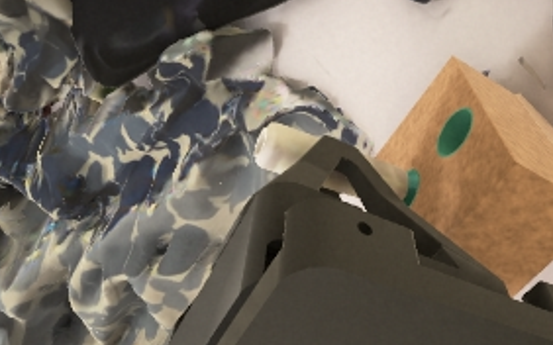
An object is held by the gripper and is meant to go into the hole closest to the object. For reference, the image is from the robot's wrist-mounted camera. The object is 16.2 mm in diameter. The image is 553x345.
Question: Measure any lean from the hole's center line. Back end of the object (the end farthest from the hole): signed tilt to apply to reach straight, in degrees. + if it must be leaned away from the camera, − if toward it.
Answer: 6°

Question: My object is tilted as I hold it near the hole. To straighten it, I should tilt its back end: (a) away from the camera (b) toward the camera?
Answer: a

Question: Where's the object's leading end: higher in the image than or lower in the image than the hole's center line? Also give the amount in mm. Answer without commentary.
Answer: 0 mm

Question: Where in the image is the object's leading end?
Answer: [400, 189]

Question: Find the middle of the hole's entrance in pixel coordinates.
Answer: [404, 192]

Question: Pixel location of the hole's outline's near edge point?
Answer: [414, 197]

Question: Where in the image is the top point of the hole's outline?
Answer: [414, 171]

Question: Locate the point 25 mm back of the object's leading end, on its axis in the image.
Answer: [345, 170]

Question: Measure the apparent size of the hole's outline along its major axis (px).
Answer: 48

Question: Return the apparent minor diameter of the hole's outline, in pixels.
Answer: 21

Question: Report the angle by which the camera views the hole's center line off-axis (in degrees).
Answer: 64

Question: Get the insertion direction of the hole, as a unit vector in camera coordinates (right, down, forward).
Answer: [0.83, 0.44, 0.33]

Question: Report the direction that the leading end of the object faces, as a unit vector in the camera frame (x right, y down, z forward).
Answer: [0.84, 0.33, 0.44]

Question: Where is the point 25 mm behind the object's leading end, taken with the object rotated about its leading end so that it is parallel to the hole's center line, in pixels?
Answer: [345, 162]

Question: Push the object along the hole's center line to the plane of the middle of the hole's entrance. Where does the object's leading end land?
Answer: [406, 192]
